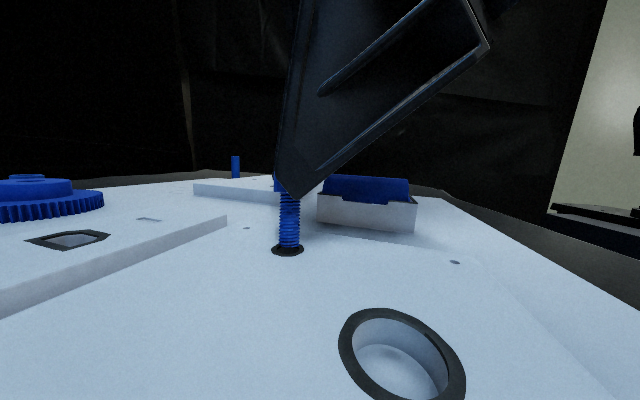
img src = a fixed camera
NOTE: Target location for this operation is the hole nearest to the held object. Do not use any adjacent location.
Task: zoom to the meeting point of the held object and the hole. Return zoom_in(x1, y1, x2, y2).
zoom_in(230, 180, 330, 280)
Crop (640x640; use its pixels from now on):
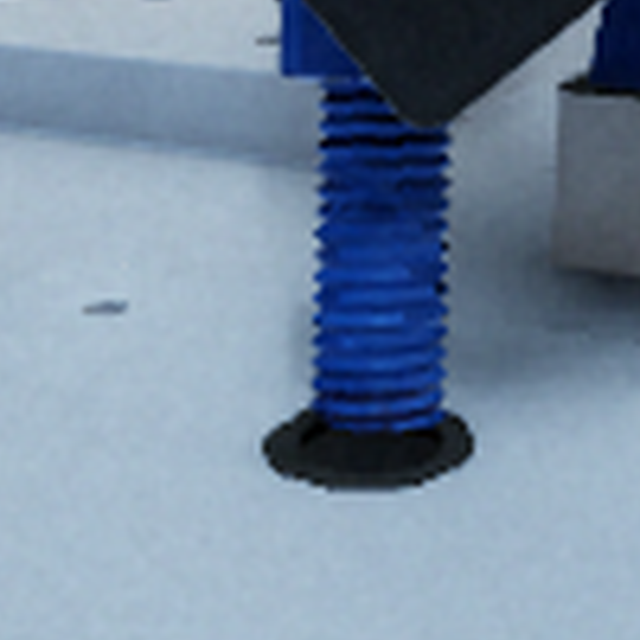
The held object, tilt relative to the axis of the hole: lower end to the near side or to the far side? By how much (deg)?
Near side, 11°
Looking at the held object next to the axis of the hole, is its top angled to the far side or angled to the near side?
Far side
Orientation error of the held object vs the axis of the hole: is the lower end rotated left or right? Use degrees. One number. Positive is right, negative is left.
0
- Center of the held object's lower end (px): [377, 415]
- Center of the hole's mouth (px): [371, 441]
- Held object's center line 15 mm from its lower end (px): [384, 168]
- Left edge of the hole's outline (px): [297, 442]
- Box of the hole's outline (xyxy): [296, 412, 444, 475]
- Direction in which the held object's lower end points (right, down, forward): [-0.03, 1.00, 0.01]
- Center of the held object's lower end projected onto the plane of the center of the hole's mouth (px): [376, 440]
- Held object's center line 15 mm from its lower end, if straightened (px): [383, 174]
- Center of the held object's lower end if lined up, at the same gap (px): [372, 415]
